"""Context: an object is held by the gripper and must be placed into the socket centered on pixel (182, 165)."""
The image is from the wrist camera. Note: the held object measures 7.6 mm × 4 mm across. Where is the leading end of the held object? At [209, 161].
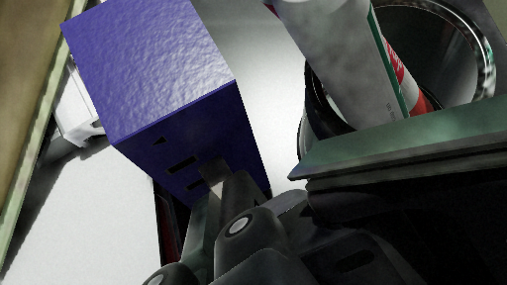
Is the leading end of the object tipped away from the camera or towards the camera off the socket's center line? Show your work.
If it were straight, the object would be seen about 69° from end-on
It's seen about 77° from end-on
Its tail end leans 77 - 69 = 8° away from the camera, so its leading end points towards the camera
So: Towards
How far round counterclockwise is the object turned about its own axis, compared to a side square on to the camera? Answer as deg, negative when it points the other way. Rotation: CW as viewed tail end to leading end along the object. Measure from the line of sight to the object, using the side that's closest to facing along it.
4
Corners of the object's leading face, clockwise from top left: [196, 167], [219, 153], [221, 155], [199, 169]
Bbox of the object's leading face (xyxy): [196, 153, 221, 169]
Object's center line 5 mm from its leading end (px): [218, 176]
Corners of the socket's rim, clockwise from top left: [166, 169], [193, 155], [197, 160], [171, 174]
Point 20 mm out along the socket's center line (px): [212, 226]
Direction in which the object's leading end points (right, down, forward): [-0.53, -0.82, 0.20]
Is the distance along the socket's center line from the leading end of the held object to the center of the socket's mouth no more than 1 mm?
No
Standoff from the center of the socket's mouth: 3.2 mm
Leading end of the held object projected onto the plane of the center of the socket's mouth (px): [204, 152]
